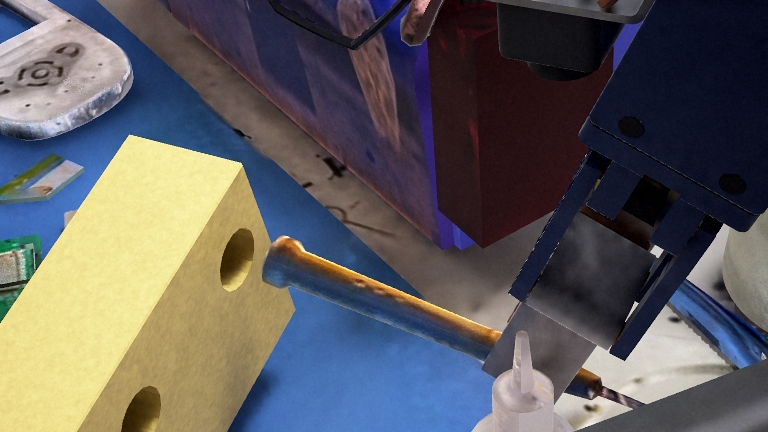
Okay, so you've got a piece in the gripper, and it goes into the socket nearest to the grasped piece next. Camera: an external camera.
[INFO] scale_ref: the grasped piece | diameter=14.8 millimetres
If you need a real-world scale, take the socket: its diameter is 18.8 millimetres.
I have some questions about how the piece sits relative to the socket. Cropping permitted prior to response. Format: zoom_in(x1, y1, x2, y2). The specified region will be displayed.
zoom_in(190, 100, 520, 430)
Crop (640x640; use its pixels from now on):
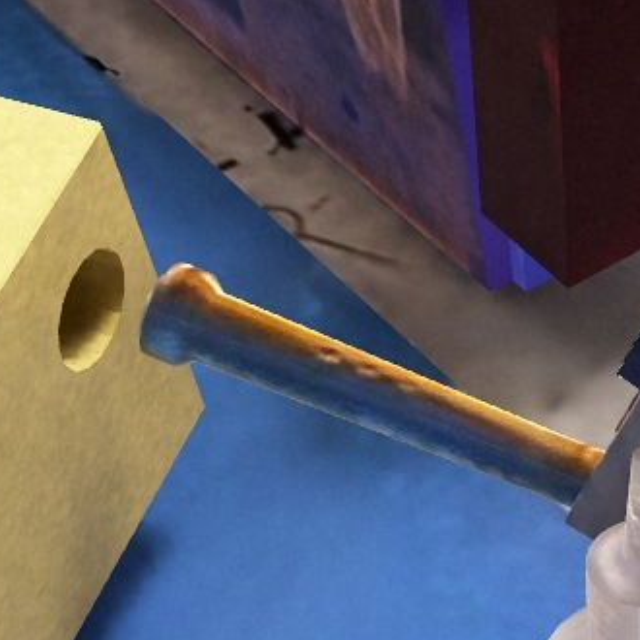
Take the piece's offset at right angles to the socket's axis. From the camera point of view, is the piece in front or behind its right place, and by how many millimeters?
Behind, 4.6 mm
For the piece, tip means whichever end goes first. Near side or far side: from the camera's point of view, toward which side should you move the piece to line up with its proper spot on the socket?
Near side
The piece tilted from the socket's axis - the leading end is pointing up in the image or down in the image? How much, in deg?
up, 6°
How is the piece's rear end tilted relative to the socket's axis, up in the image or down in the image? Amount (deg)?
down, 6°
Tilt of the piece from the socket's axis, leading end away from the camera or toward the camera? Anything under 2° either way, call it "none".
toward
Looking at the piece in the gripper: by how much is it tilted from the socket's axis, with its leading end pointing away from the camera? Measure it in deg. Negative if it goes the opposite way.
-9
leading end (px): (155, 305)
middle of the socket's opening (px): (92, 309)
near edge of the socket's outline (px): (63, 301)
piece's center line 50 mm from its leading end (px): (461, 428)
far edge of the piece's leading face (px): (170, 308)
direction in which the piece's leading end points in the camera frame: [-0.91, -0.35, 0.24]
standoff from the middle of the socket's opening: 7.7 mm
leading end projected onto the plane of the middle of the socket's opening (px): (111, 293)
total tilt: 11°
